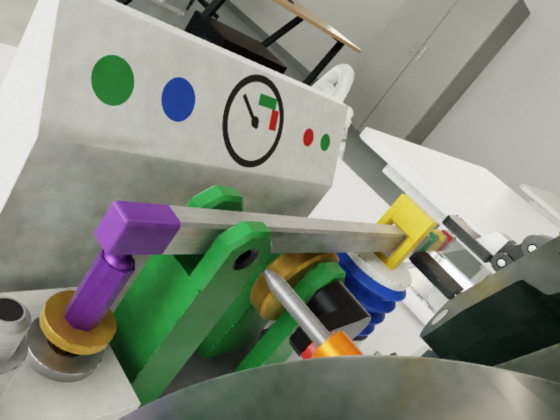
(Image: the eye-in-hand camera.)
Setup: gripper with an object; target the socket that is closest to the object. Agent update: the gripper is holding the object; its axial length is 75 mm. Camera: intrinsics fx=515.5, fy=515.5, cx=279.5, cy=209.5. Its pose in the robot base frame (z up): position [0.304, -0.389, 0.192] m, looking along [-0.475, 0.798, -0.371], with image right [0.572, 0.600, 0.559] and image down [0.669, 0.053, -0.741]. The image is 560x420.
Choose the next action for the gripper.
Tilt the object's tail end 2° left, pivoting on its leading end. Shift the object 3.2 mm left and 5.0 mm closer to the camera. Then push it straight in.
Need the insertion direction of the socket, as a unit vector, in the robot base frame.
[-1.00, 0.00, 0.00]
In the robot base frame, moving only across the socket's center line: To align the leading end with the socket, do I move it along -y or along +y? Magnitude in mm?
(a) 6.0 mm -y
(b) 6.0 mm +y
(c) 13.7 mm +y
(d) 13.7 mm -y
a
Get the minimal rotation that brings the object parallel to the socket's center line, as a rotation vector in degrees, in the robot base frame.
[0, 1, -2]
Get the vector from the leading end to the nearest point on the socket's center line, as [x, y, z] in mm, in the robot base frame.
[0.0, -6.0, -0.1]
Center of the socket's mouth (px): [245, 259]
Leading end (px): [266, 271]
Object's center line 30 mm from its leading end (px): [321, 337]
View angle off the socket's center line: 64°
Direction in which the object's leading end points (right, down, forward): [-0.60, -0.66, 0.45]
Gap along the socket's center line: 6.1 mm
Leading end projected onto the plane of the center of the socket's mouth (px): [256, 259]
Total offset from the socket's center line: 6.0 mm
